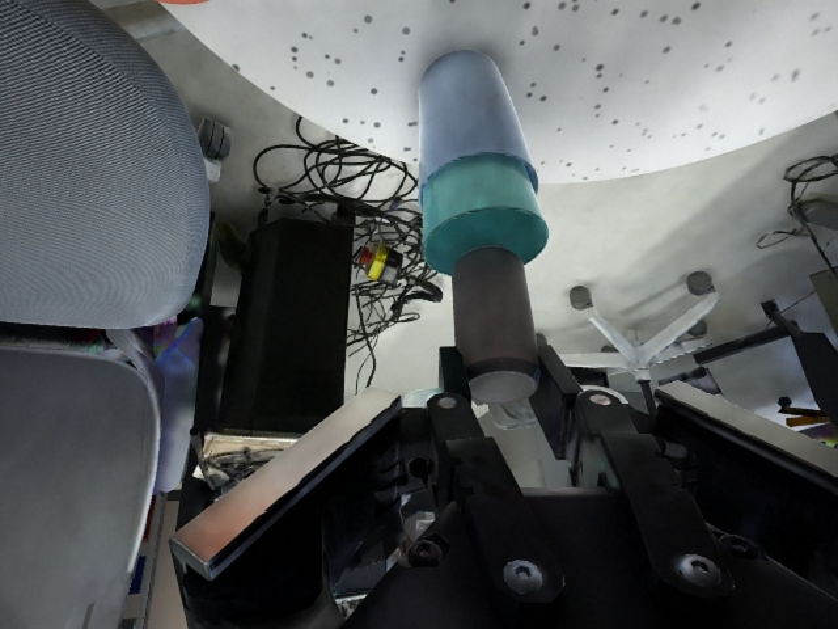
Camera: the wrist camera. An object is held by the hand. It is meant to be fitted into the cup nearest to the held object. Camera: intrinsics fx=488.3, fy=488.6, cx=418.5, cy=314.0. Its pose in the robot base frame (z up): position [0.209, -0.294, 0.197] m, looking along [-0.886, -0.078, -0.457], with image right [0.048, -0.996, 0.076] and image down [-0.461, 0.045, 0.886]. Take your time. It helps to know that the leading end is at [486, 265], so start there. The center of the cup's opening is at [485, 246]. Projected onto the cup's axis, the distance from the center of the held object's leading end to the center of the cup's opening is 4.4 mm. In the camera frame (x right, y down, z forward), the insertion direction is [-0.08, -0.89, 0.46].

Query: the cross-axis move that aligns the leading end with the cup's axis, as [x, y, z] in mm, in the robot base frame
[6.3, 1.2, 0.0]

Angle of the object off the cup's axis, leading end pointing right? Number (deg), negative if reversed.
2

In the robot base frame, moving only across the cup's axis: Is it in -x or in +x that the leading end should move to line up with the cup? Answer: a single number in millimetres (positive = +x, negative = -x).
6

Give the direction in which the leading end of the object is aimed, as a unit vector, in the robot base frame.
[-0.16, -0.09, -0.98]

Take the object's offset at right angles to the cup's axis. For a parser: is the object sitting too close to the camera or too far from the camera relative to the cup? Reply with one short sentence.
It is too far from the camera.

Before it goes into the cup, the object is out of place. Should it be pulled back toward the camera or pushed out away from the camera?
Pulled back

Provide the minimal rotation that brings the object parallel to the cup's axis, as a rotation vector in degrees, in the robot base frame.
[5, -9, 0]

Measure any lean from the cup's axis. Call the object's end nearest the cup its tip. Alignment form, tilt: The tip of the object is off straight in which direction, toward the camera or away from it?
The tip is off straight by 10° away from the camera.

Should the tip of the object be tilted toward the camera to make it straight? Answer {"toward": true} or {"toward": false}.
{"toward": true}

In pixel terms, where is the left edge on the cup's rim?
[426, 257]

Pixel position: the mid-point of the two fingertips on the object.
[494, 367]

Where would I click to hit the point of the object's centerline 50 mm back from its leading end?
[499, 378]

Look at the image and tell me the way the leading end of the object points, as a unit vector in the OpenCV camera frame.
[0.00, -0.80, 0.60]

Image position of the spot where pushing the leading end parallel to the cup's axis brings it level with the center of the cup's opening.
[485, 255]
